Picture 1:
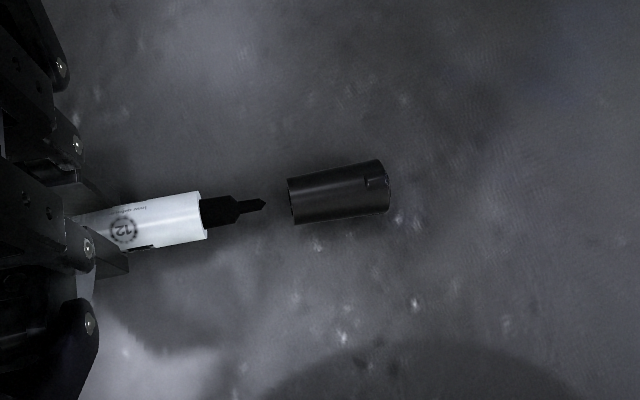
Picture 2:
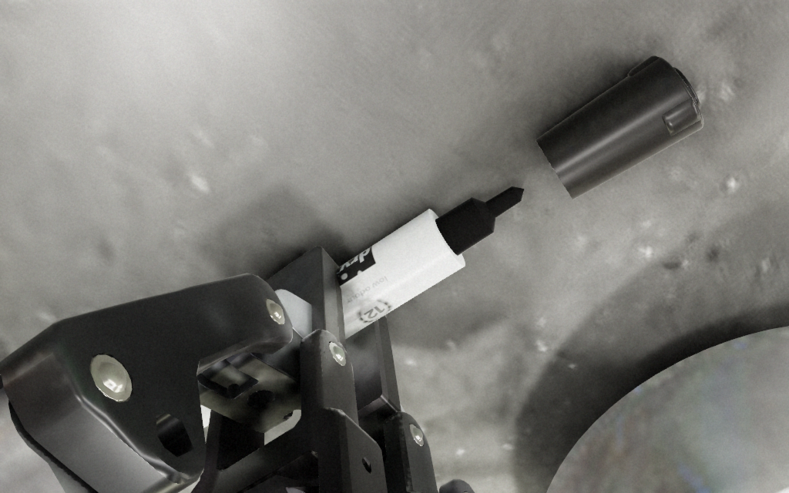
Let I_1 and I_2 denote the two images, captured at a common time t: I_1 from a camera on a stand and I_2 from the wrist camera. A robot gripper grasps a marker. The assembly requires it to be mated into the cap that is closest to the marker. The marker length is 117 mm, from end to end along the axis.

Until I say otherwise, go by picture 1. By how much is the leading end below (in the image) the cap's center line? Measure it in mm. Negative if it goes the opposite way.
-1.1

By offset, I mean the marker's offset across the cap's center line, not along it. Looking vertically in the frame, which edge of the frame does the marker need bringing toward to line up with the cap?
The bottom edge

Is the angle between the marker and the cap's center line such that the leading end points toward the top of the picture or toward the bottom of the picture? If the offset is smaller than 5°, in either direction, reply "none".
none

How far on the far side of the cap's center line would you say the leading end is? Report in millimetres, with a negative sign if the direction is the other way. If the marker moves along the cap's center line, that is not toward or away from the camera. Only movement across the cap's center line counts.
-1.2
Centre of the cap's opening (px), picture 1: (290, 202)
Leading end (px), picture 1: (266, 202)
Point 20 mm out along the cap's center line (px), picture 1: (230, 212)
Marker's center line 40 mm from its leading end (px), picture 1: (142, 225)
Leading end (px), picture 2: (524, 188)
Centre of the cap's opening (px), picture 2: (554, 169)
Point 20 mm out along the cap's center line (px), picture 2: (479, 216)
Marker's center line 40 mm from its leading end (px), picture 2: (380, 279)
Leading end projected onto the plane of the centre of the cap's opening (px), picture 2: (554, 170)
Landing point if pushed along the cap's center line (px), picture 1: (289, 198)
